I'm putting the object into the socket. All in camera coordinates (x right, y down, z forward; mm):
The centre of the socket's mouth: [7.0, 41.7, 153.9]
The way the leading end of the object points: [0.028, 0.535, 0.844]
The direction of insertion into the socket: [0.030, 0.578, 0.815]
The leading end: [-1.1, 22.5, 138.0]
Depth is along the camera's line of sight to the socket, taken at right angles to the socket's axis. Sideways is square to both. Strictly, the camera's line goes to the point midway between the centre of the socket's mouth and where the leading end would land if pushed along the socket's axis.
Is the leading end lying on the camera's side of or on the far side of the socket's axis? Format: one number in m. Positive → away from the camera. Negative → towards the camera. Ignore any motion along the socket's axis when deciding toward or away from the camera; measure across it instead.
0.0067
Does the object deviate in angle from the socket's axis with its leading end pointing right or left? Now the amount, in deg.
0°
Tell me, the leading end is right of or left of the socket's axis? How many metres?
Left, 0.0071 m
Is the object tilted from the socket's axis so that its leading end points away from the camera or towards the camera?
Away
